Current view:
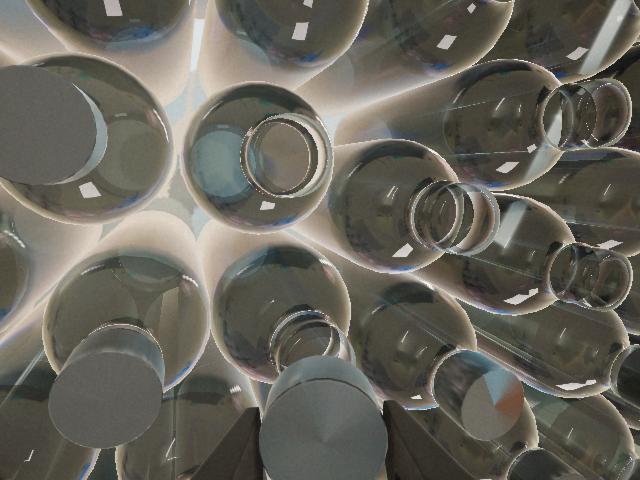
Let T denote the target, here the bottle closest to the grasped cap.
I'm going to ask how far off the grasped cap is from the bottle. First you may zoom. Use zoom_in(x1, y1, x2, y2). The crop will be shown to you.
zoom_in(180, 220, 440, 480)
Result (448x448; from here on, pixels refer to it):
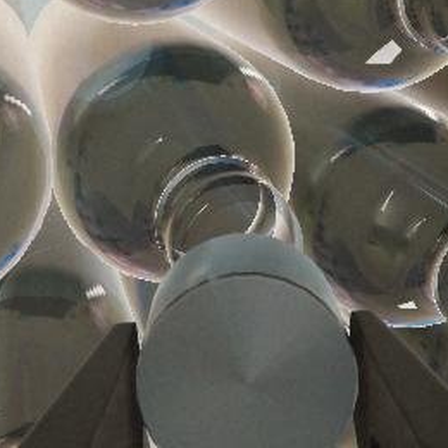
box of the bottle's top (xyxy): [178, 189, 303, 314]
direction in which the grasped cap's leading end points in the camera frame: [-0.02, -0.04, 1.00]
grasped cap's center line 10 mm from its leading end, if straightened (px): [266, 365]
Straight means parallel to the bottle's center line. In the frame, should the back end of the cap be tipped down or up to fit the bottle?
down
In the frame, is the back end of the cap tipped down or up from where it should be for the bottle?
up
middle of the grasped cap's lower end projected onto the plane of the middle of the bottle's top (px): [196, 245]
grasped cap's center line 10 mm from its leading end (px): [245, 358]
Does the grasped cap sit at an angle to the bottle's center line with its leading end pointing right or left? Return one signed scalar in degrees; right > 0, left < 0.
+16
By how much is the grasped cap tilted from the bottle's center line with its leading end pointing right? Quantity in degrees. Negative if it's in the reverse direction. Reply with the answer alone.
+16
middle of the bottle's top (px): [242, 252]
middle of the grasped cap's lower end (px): [244, 327]
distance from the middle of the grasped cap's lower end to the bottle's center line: 9.2 mm
